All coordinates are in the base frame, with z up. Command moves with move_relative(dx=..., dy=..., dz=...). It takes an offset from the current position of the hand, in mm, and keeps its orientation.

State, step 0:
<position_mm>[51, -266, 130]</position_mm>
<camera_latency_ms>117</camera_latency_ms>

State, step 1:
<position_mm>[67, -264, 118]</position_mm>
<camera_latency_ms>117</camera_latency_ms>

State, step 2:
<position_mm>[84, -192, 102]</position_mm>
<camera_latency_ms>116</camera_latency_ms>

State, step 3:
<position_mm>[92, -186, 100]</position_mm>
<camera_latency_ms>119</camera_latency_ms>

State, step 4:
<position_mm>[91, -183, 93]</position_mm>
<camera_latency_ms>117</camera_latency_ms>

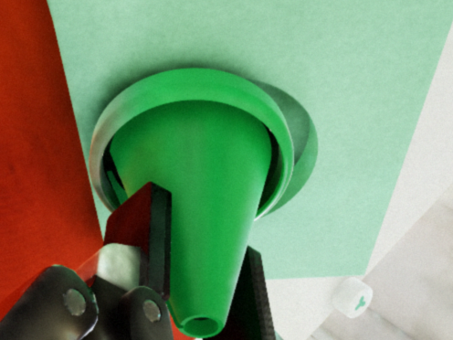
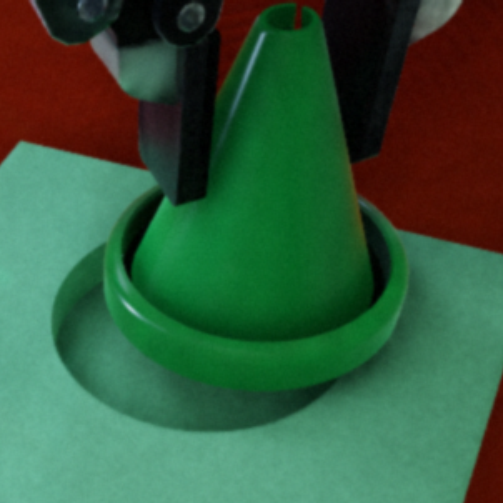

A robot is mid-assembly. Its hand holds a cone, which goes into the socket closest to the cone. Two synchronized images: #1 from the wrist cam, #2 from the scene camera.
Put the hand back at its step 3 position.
move_relative(dx=1, dy=-3, dz=7)
